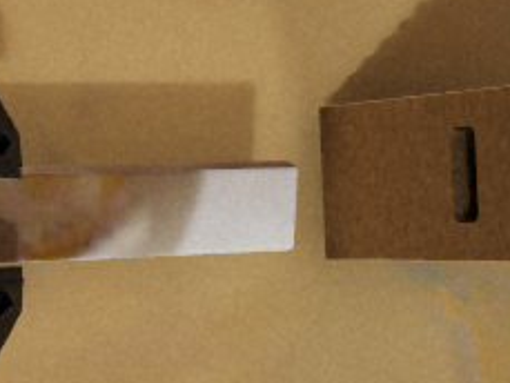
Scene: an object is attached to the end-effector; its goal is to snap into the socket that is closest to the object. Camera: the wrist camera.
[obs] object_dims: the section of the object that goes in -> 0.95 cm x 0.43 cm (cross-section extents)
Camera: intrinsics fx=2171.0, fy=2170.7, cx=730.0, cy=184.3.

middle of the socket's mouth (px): [464, 174]
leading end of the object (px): [287, 205]
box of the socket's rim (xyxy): [450, 125, 478, 222]
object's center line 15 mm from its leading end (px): [153, 210]
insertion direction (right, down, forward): [0.81, -0.04, 0.59]
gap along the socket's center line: 20.2 mm
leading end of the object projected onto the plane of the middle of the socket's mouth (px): [452, 197]
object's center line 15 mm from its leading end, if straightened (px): [153, 211]
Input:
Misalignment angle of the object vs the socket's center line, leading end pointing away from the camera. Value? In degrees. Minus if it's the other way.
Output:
-0.7
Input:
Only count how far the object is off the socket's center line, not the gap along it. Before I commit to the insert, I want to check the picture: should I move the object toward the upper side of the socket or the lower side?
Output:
Move it toward the upper side in the picture.
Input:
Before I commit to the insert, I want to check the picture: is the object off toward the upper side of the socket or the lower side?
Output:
It's off toward the lower side in the picture.
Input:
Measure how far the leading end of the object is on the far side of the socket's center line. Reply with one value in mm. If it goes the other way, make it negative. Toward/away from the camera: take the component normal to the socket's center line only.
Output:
2.9
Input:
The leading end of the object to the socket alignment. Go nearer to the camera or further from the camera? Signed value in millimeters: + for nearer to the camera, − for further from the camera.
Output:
2.9
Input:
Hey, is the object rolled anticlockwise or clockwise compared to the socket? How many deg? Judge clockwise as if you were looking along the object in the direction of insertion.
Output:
10.8 deg clockwise
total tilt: 0.8 deg
